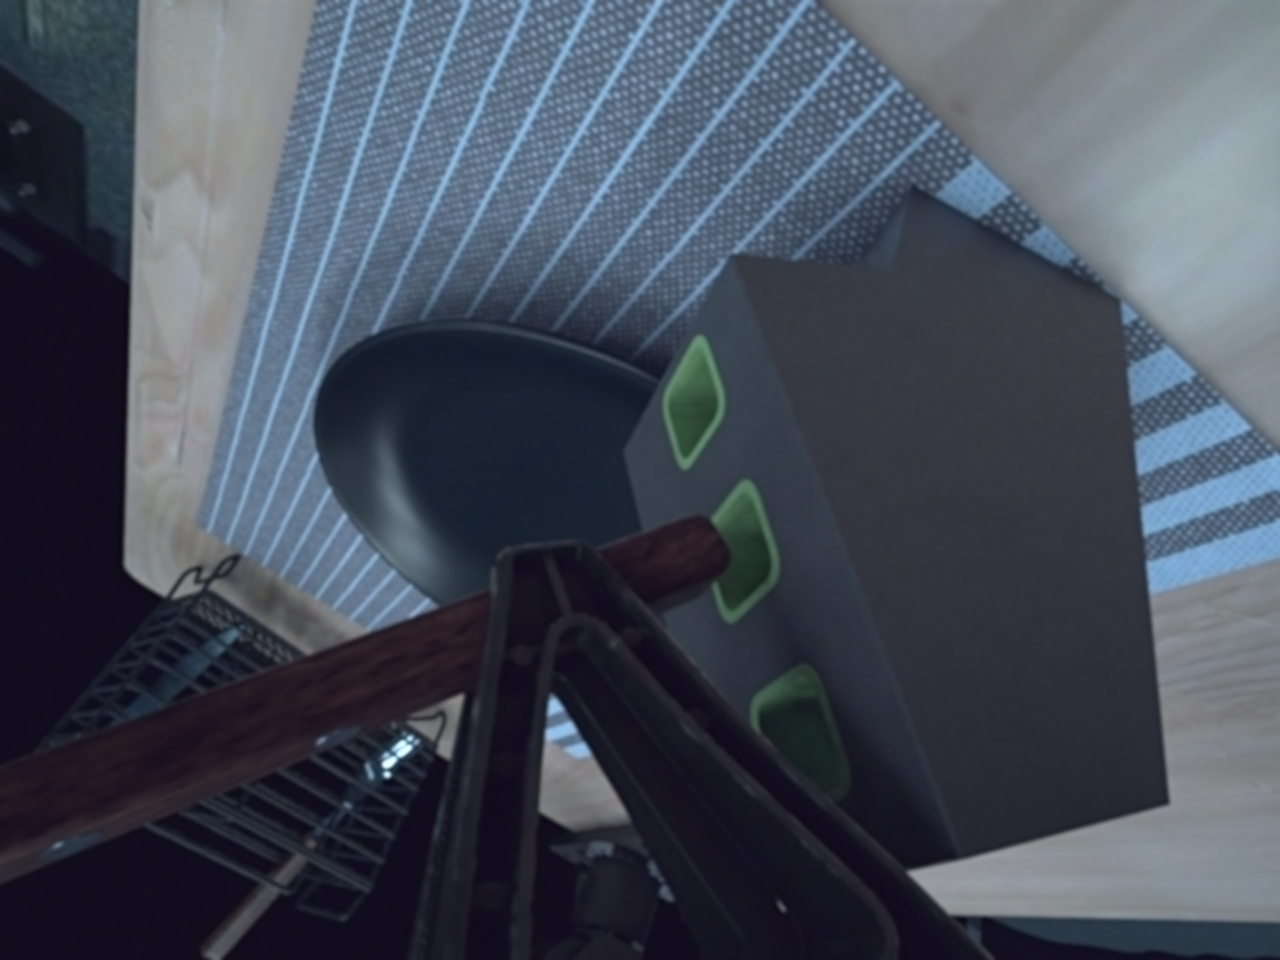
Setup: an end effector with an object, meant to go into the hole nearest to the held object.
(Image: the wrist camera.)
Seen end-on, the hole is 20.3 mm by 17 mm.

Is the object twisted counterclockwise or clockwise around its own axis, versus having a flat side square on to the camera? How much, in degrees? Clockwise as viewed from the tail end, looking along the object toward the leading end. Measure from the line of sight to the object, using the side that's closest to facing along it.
counterclockwise, 16 degrees
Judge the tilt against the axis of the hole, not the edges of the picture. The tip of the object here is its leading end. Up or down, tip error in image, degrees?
Up 15°
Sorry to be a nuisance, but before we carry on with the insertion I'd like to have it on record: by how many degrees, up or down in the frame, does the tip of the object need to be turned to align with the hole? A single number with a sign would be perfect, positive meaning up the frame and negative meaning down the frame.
-15°
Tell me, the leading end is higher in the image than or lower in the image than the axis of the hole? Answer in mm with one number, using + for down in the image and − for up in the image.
0
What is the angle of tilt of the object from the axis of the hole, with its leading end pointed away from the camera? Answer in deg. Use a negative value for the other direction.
8
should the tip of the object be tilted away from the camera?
no
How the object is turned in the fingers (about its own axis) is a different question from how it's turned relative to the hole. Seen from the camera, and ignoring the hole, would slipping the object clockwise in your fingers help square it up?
No
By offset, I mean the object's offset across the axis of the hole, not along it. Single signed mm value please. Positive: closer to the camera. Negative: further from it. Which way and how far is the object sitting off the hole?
7
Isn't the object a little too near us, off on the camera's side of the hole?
Yes
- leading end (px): (707, 552)
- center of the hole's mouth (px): (737, 553)
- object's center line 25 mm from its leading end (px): (580, 601)
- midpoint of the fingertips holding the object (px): (531, 575)
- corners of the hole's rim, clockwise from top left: (747, 484), (776, 571), (727, 618), (704, 537)
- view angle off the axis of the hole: 61 degrees
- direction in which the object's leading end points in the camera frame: [0.82, -0.25, 0.52]
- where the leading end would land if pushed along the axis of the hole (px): (756, 549)
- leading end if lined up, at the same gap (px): (689, 555)
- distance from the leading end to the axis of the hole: 7 mm
